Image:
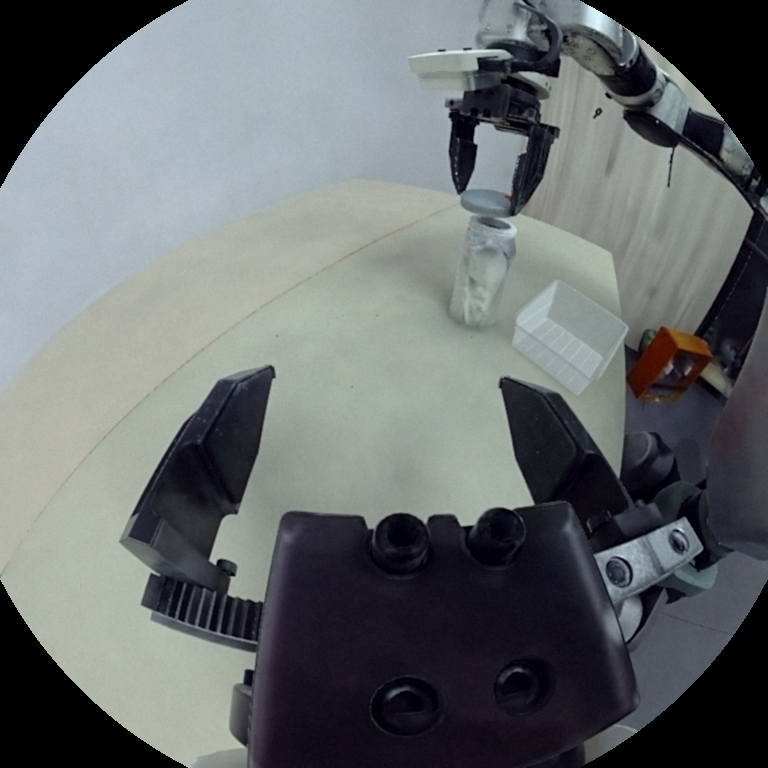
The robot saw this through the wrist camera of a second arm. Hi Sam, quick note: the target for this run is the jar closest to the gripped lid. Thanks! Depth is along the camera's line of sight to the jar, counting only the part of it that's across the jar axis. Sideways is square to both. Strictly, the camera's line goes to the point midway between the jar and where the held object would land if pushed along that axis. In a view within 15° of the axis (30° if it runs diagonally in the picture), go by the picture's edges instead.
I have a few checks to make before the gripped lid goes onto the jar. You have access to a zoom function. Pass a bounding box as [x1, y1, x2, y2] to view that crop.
[420, 150, 550, 280]
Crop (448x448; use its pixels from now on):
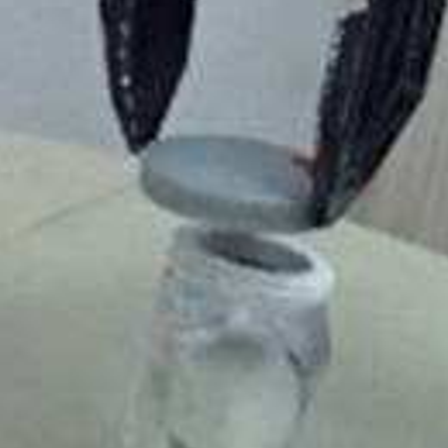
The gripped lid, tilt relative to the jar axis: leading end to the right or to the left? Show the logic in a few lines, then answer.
Leading end at (239, 195)
10 mm back along its center line: (242, 159)
If it were straight, that would be at (245, 159)
The difference has a component of 3.1 px to the left
At about 4.09 px/mm, that's 3.1 / 4.09 = 0.8 mm
Its tail end leans asin(0.8 / 10) = 5° that way, so its leading end points to the right
=> right
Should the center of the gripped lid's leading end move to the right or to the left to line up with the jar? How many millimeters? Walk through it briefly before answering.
Leading end at (239, 195), jar at (253, 249)
Gap along the axis ≈ 16.2 mm
Pushed straight on, it lands at (228, 252)
Its miss has a component of 23.6 px to the left
Scale that way ≈ 3.85 px/mm
Offset = 23.6 / 3.85 = 6.1 mm
=> right, 6.1 mm
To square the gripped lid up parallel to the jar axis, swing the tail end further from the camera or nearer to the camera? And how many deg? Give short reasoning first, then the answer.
If it were straight, the gripped lid would be seen about 77° from end-on
It's seen about 70° from end-on
Its tail end leans 77 - 70 = 7° nearer to the camera, so its leading end points further from the camera
=> further, 7 degrees
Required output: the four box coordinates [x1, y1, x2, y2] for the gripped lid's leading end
[138, 161, 338, 235]
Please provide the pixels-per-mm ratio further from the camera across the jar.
1.0
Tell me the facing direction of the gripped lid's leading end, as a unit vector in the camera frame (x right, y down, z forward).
[0.10, 0.57, 0.82]
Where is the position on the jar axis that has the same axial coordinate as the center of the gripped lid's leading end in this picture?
(264, 193)
